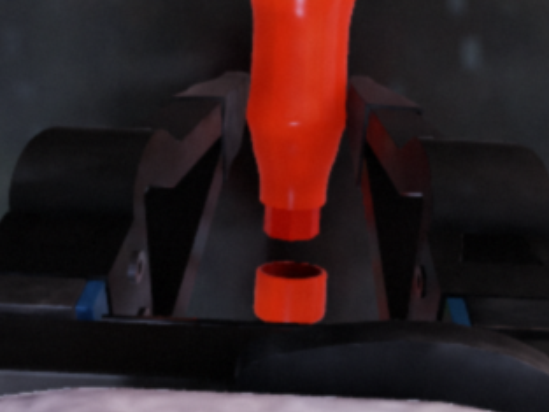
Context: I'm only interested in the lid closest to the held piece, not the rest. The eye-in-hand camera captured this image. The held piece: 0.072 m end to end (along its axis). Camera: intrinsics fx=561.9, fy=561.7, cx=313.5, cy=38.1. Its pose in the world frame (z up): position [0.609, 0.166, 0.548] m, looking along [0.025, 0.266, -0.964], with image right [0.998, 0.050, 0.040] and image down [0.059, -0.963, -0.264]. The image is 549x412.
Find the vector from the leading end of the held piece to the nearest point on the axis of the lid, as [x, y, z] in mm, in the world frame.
[0.7, 0.2, -1.5]
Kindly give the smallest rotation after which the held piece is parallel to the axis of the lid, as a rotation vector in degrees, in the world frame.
[-7, 0, -1]
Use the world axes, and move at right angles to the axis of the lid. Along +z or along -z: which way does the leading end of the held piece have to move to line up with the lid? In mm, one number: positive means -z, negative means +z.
1.5
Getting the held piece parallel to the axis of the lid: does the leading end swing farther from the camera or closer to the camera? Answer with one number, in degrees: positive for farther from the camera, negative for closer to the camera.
-7
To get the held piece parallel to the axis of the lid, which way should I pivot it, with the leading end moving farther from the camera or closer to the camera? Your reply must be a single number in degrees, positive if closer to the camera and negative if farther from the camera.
7
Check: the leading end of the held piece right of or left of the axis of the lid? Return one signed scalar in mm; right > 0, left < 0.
-0.7
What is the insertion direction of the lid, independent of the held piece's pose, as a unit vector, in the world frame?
[0.00, -0.99, -0.12]
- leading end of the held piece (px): [291, 231]
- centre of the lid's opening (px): [291, 270]
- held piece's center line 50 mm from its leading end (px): [299, 59]
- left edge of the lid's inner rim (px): [261, 268]
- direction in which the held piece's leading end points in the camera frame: [-0.05, 1.00, -0.02]
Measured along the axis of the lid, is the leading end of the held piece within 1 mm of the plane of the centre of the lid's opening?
no
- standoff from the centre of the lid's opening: 10.9 mm
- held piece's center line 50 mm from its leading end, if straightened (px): [301, 60]
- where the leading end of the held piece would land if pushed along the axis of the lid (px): [289, 271]
